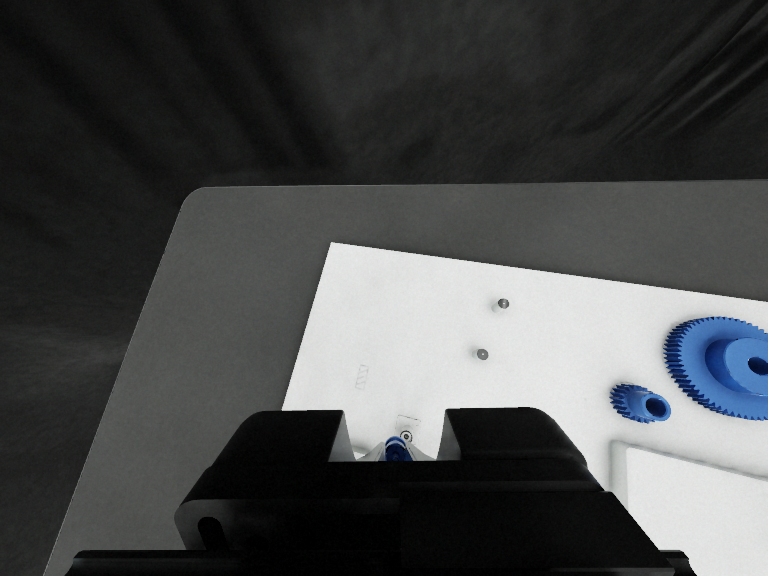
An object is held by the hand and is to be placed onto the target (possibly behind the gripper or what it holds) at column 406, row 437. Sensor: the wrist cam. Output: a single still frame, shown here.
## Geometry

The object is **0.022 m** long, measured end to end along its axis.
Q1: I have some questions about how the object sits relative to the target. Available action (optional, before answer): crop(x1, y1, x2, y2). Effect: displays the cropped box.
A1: crop(350, 390, 450, 490)
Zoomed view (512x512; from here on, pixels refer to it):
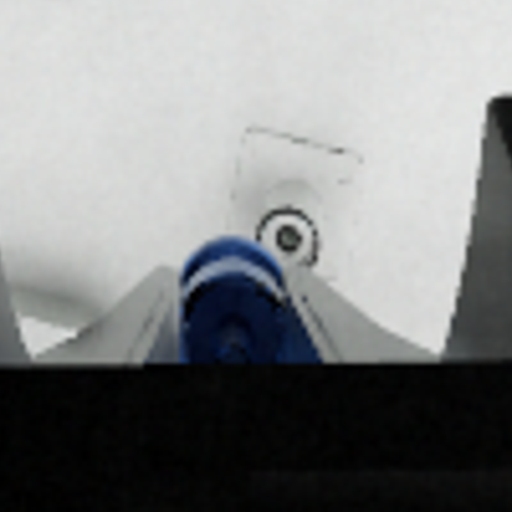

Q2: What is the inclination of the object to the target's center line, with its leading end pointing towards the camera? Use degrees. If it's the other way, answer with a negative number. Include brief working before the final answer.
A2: If it were straight, the object would be seen about 18° from end-on
It's seen about 14° from end-on
Its back end leans 18 - 14 = 4° towards the camera, so its leading end points away from the camera
=> -4

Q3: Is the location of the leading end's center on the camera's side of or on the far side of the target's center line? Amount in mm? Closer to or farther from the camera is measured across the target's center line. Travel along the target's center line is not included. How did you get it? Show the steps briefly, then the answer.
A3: Leading end at (232, 302), target at (287, 244)
Gap along the axis ≈ 14.2 mm
Pushed straight on, it lands at (242, 263)
Its miss has a component of 34.0 px away from the camera
Scale that way ≈ 8.52 px/mm
Offset = 34.0 / 8.52 = 4.0 mm
=> far side, 4.0 mm

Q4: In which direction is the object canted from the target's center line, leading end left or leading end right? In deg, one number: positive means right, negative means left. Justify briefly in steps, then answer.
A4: Leading end at (232, 302)
20 mm back along its center line: (233, 359)
If it were straight, that would be at (212, 370)
The difference has a component of 18.1 px right
At about 9.9 px/mm, that's 18.1 / 9.9 = 1.8 mm
Its back end leans asin(1.8 / 20) = 5° that way, so its leading end points left
=> -5

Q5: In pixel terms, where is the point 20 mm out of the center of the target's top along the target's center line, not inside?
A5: (277, 298)

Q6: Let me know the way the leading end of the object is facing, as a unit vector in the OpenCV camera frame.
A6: [0.04, 0.33, 0.94]

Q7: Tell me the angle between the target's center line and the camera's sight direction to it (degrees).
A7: 16°

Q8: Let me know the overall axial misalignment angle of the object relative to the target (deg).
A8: 7°
